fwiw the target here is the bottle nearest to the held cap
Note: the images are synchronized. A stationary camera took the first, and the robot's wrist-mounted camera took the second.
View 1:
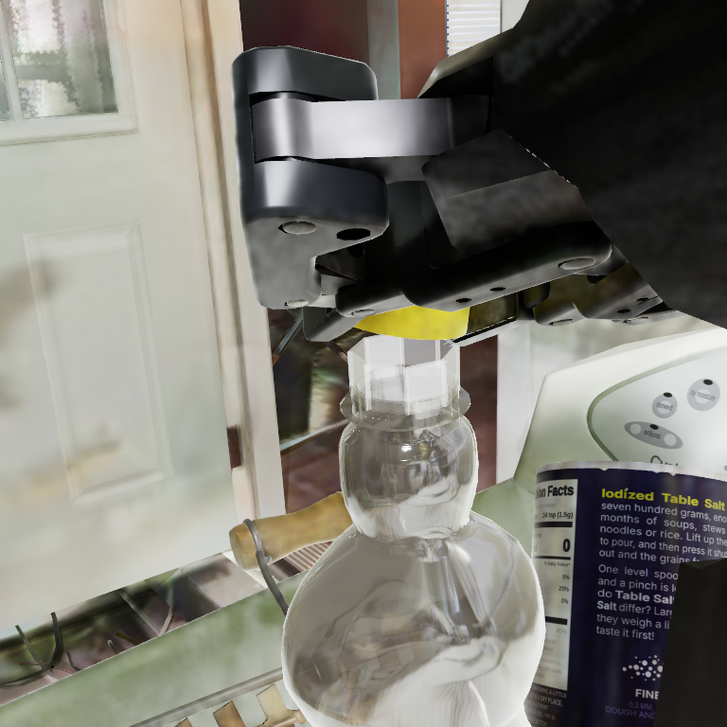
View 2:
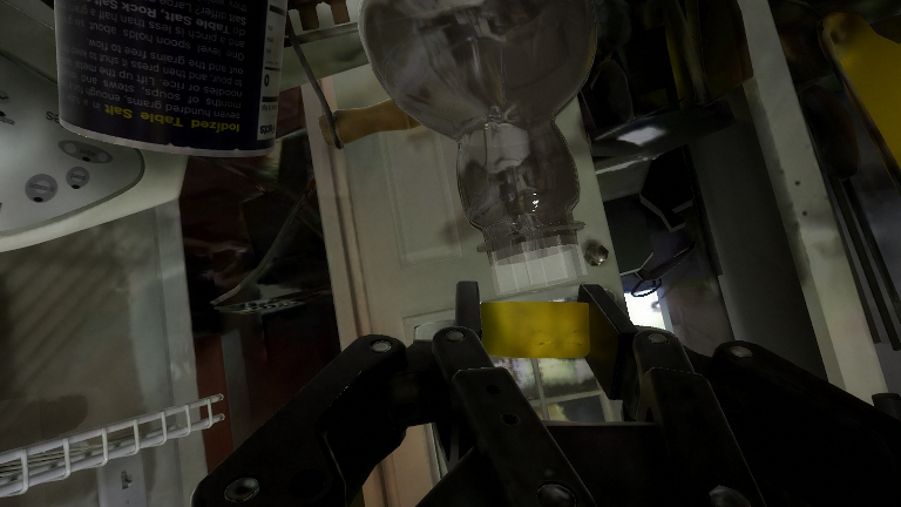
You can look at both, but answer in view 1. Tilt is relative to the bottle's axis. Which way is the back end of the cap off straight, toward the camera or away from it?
Away from the camera, by 6°.
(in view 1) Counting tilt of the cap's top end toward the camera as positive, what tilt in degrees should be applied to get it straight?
6°
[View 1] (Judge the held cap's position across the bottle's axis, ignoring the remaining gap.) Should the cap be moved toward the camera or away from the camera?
toward the camera
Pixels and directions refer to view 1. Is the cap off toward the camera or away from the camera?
away from the camera
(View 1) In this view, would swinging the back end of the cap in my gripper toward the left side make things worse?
No
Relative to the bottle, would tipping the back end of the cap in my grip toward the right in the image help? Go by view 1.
No
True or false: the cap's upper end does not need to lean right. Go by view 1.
true
